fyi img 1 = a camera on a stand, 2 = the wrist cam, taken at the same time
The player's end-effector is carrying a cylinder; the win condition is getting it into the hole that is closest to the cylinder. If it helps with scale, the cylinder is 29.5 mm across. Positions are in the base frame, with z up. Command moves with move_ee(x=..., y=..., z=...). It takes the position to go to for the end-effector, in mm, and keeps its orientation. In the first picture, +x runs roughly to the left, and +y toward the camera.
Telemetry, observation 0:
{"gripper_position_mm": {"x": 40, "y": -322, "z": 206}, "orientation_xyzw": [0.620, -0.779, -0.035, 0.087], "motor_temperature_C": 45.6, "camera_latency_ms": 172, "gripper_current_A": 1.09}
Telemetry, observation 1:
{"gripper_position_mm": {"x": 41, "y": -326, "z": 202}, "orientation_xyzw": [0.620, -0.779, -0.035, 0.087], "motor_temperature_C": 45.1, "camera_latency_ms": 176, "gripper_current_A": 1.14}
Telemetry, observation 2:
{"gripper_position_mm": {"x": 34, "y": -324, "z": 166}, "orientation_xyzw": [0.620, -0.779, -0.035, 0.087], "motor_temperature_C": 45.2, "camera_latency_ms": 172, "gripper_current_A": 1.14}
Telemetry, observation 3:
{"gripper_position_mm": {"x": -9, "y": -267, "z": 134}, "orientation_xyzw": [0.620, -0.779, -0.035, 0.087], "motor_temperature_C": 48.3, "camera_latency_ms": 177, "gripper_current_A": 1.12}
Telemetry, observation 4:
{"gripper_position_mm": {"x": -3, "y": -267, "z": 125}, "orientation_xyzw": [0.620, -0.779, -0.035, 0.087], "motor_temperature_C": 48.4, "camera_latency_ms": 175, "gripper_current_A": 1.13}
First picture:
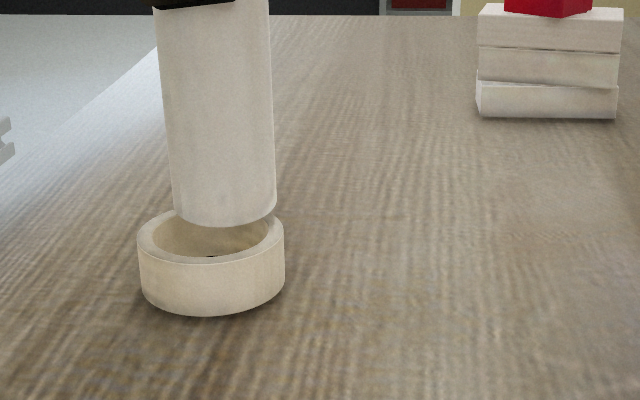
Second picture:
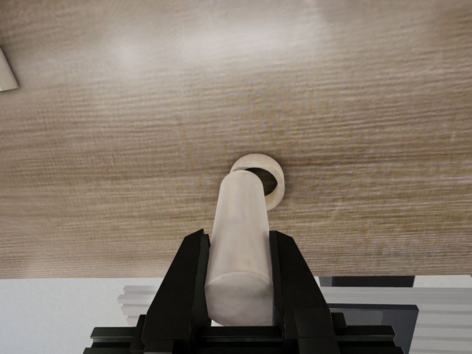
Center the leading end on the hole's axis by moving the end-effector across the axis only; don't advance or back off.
move_ee(x=1, y=-259, z=125)
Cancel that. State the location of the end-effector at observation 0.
{"x": 40, "y": -322, "z": 206}
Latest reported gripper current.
1.13 A
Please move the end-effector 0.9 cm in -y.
move_ee(x=-3, y=-276, z=125)
